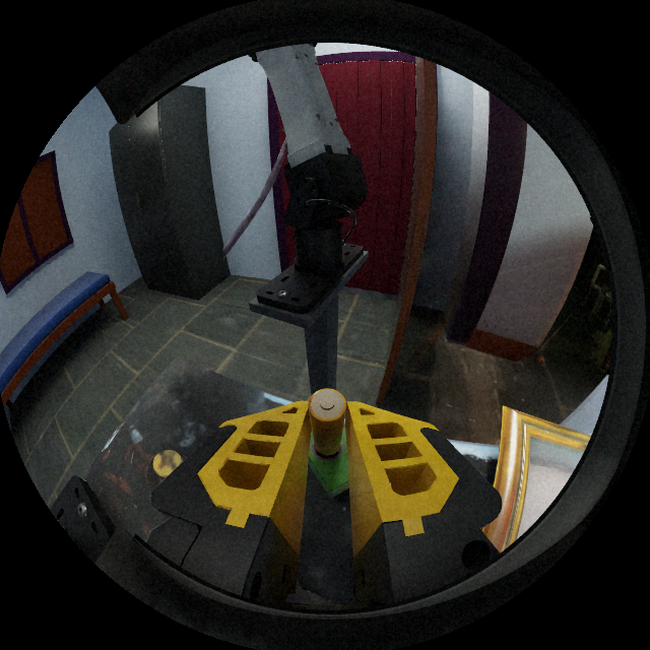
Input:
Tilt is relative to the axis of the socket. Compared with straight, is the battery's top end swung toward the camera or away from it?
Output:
The top end is swung toward the camera.
